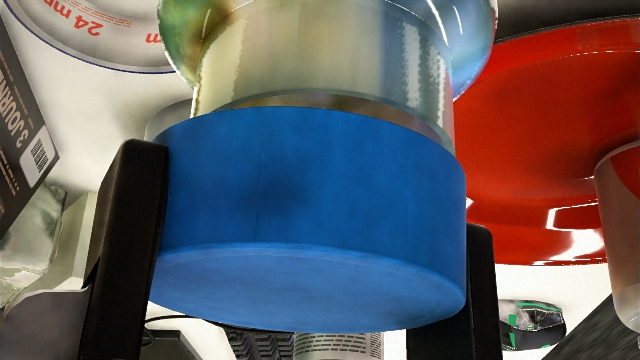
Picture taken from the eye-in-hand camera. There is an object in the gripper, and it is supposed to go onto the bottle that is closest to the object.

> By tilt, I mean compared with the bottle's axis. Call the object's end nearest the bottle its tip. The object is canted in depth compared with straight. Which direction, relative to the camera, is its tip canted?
Toward the camera
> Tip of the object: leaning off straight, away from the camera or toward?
Toward
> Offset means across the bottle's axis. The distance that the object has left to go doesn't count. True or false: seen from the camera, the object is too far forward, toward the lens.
True
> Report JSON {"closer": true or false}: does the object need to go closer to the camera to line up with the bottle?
{"closer": false}
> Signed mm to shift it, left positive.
-3.0 mm
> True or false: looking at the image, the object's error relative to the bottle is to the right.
False
